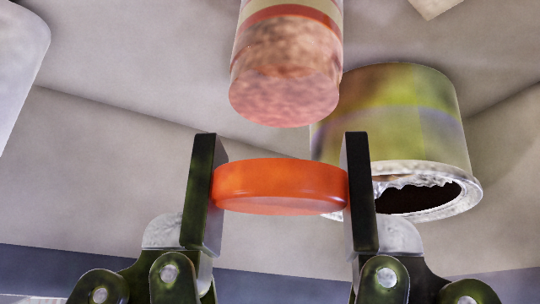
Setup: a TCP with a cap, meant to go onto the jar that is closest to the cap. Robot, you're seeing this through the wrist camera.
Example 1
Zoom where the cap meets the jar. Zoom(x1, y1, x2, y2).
zoom(180, 50, 390, 260)
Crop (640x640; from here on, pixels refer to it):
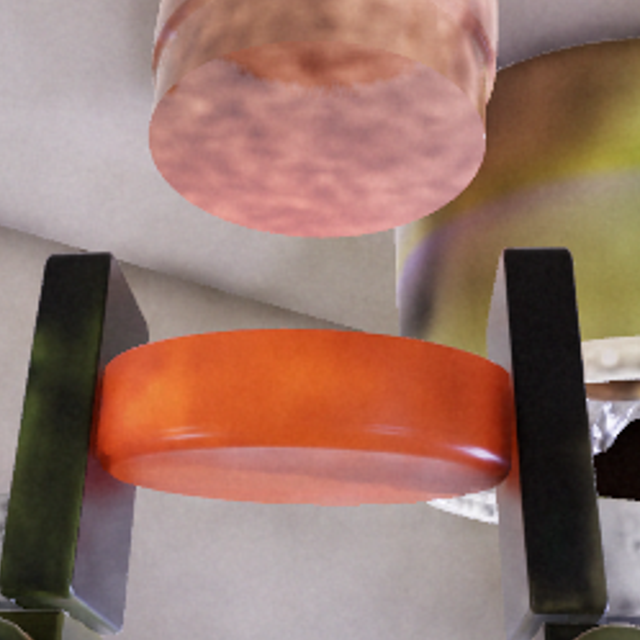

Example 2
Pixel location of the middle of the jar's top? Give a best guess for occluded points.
(314, 152)

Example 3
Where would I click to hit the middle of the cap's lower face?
(307, 383)

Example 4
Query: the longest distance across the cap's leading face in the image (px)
409 px

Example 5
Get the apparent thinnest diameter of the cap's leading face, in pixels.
97 px

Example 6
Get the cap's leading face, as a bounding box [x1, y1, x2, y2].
[104, 325, 513, 423]

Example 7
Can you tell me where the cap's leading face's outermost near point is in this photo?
(310, 325)

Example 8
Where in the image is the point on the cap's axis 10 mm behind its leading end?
(304, 477)

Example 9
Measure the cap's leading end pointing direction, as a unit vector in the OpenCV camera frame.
[0.03, -0.96, 0.29]

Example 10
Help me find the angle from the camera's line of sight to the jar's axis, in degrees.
55°

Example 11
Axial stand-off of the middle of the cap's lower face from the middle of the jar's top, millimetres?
29.2 mm

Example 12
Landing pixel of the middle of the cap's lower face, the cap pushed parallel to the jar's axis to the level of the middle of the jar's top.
(317, 154)

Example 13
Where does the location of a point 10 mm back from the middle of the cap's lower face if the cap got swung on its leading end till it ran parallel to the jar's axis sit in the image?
(303, 473)

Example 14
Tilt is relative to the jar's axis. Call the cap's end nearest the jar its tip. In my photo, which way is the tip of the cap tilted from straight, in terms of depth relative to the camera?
Toward the camera

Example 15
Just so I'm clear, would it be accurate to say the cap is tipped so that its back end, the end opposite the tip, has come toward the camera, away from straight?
No

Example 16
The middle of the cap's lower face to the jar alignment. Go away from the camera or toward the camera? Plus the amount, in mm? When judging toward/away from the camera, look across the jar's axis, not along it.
toward, 0.4 mm
